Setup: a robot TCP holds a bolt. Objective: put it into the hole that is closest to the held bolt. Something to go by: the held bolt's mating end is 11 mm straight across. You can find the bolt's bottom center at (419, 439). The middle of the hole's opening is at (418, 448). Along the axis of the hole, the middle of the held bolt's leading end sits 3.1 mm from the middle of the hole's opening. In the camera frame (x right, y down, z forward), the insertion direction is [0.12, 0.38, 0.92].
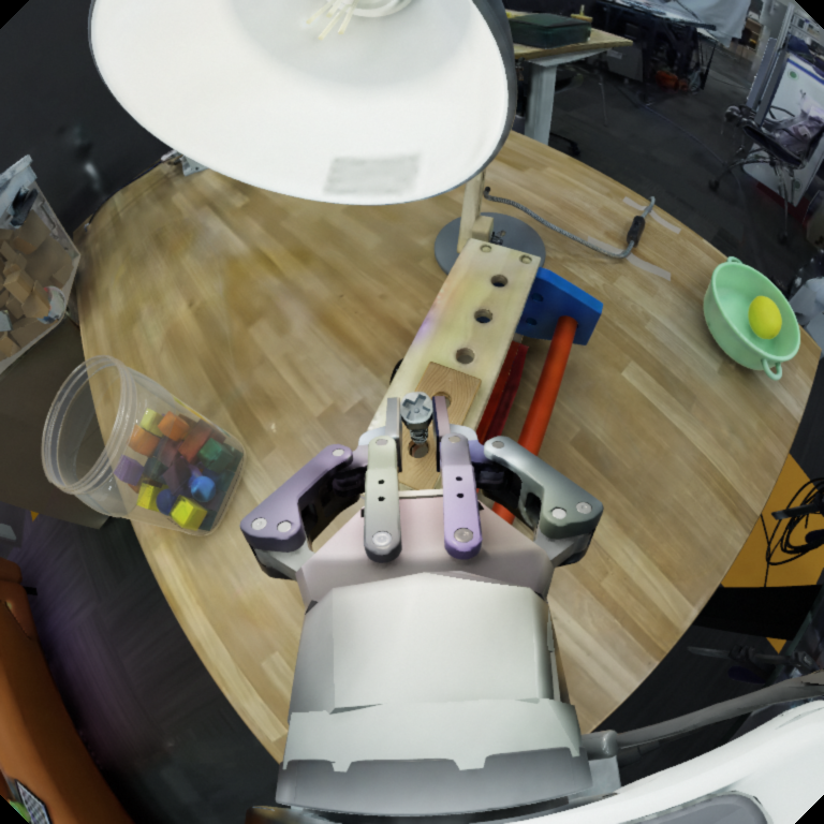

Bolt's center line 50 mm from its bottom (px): (416, 407)
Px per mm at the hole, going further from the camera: 1.5
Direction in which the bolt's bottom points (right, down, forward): [0.06, 0.40, 0.92]
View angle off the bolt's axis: 19°
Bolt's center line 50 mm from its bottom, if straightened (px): (410, 409)
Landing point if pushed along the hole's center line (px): (420, 440)
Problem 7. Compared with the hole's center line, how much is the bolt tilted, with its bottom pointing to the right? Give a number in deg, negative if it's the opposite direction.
-4
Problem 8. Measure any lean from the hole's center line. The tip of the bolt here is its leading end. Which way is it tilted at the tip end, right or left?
left
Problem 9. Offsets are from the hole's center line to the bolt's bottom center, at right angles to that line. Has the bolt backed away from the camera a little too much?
Yes
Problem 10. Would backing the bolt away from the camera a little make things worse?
Yes
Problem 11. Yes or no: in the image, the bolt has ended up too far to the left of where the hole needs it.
No
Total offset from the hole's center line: 5.3 mm
